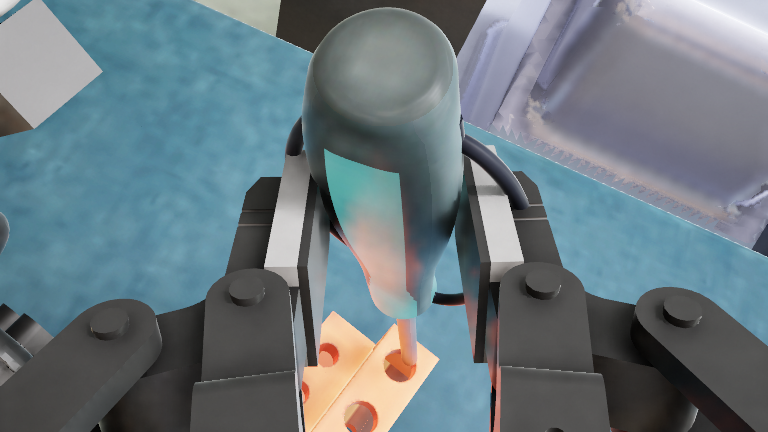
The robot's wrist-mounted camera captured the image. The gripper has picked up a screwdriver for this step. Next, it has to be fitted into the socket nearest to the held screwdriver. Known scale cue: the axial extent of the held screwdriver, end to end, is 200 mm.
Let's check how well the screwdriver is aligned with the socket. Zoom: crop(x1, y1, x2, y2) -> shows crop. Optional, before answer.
crop(350, 320, 450, 420)
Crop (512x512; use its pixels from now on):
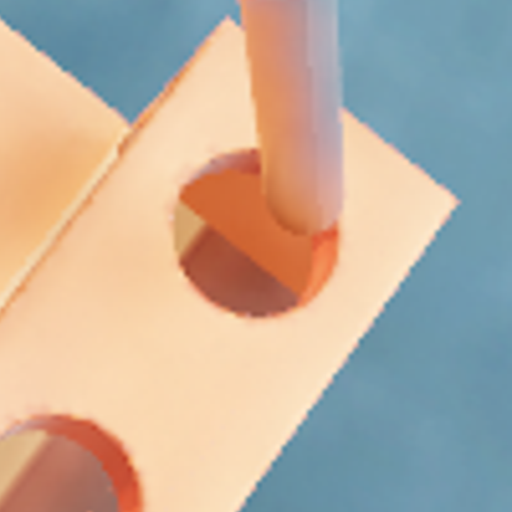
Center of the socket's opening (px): [256, 232]
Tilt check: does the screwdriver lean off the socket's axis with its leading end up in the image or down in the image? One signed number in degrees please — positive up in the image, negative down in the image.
-1
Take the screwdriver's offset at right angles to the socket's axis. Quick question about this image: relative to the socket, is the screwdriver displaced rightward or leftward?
It's displaced rightward.
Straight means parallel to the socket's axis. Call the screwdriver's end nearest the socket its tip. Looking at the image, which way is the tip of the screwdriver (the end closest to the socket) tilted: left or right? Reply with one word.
right
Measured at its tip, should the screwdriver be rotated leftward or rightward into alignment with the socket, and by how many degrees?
Leftward, 15°
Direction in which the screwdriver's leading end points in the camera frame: [0.05, 0.39, 0.92]
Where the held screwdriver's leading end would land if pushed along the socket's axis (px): [299, 229]
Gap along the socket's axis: 2.7 mm
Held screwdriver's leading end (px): [307, 222]
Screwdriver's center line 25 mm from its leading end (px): [300, 141]
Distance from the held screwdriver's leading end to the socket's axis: 3.3 mm
